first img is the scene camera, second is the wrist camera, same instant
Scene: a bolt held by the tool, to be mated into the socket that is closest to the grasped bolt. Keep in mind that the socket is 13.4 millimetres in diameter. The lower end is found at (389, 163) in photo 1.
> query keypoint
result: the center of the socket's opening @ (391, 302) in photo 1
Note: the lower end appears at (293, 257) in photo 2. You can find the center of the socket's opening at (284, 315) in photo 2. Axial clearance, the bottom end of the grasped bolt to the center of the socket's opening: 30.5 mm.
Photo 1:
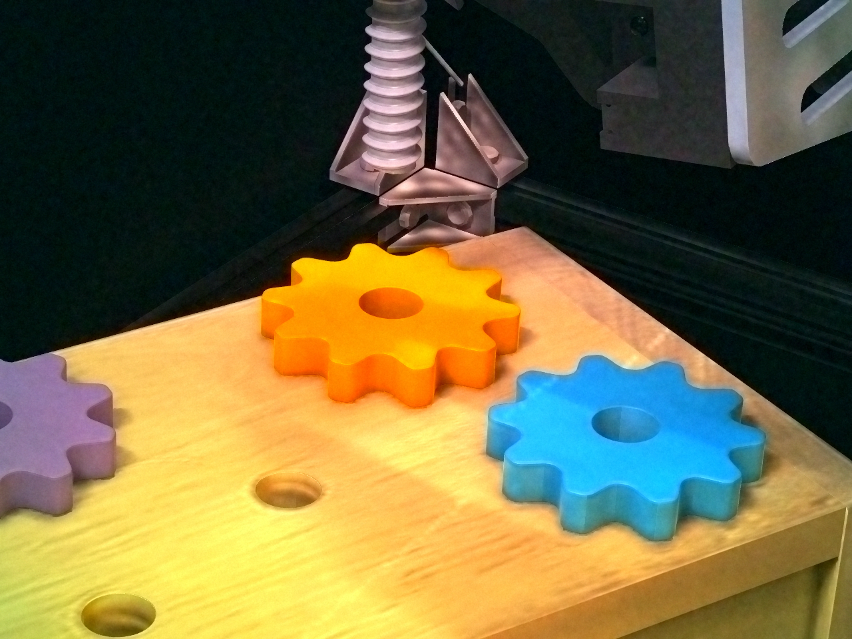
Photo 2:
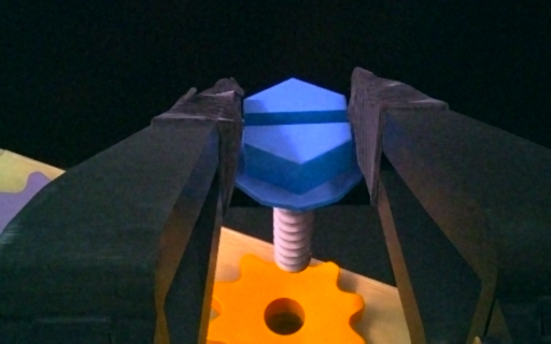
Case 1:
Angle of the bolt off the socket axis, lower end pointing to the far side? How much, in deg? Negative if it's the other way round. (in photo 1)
+1
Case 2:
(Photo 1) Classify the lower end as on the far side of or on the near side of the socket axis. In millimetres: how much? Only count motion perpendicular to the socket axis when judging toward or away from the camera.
far side, 3.4 mm
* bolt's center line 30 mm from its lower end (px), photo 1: (393, 29)
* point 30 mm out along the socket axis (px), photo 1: (396, 174)
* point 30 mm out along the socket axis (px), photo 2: (286, 267)
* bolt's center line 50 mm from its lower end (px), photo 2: (295, 144)
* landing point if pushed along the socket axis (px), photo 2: (290, 307)
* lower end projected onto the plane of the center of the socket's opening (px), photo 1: (384, 294)
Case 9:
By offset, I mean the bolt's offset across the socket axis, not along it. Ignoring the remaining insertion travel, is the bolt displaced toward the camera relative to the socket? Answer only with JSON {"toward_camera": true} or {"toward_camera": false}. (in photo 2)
{"toward_camera": false}
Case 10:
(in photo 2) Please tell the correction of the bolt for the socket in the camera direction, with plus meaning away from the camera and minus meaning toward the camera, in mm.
-3.3 mm
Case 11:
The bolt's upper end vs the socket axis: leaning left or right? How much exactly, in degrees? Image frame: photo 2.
left, 1°
